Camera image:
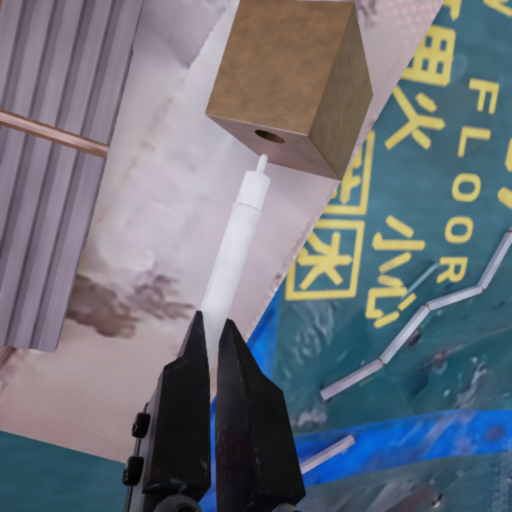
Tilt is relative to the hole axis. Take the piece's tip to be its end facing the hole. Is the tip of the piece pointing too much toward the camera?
No
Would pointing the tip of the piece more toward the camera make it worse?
No
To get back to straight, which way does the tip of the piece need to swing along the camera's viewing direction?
Toward the camera
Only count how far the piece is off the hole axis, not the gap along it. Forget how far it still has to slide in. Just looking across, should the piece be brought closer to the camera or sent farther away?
farther away
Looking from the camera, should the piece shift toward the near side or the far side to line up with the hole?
Far side
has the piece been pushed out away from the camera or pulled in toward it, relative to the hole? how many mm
pulled in toward the camera, 5 mm
